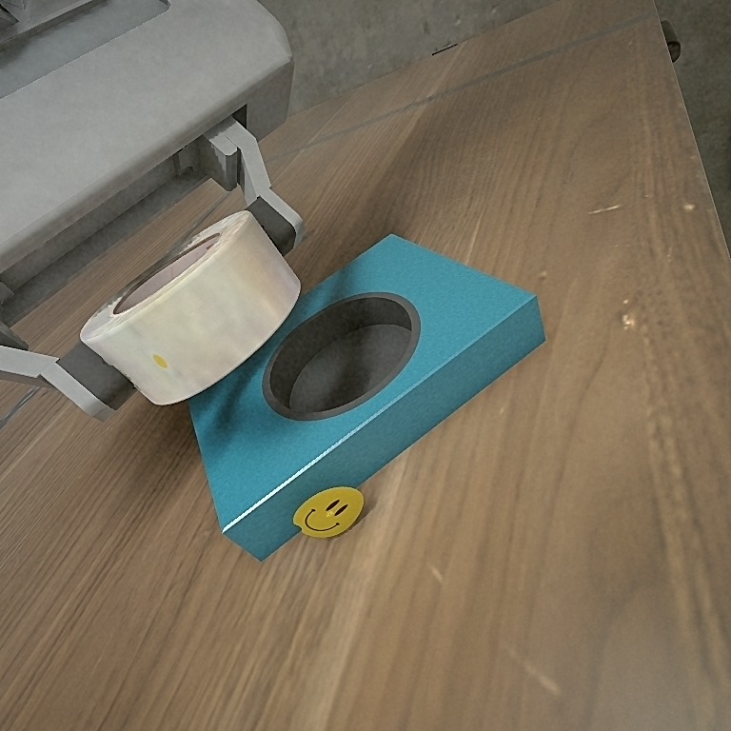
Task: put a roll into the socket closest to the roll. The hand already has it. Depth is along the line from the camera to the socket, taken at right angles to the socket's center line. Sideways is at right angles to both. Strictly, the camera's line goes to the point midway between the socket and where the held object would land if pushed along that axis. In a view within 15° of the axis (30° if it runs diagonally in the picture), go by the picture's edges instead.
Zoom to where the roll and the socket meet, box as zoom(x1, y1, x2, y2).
zoom(30, 200, 470, 640)
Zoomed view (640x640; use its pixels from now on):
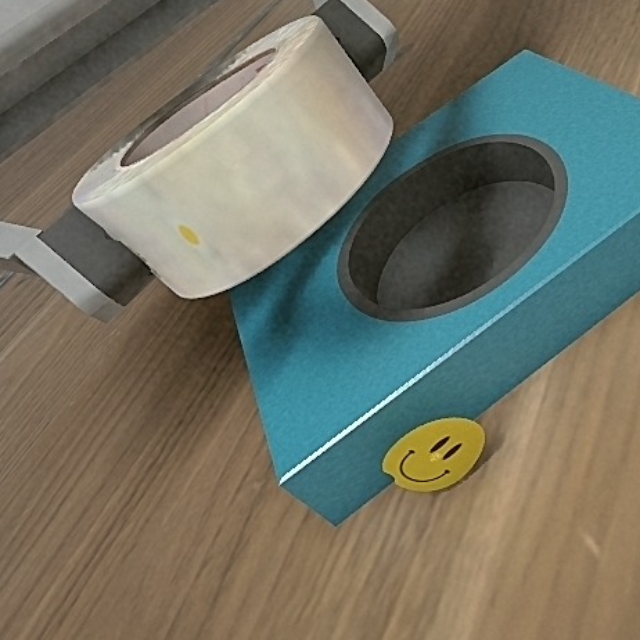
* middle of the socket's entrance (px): (449, 217)
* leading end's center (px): (284, 195)
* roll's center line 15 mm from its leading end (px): (242, 148)
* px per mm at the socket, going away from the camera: 1.9
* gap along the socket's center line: 38.8 mm
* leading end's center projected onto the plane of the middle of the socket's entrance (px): (365, 294)

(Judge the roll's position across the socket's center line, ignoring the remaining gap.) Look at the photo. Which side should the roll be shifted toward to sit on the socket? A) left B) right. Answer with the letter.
B

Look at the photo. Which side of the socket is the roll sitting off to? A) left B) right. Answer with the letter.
A

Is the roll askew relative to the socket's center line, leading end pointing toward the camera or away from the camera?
toward

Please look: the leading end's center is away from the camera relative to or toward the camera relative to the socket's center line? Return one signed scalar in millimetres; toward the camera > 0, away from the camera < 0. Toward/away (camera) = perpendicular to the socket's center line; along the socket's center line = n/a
7.4

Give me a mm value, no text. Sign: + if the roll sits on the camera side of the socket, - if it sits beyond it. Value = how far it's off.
7.4
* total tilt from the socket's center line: 7°
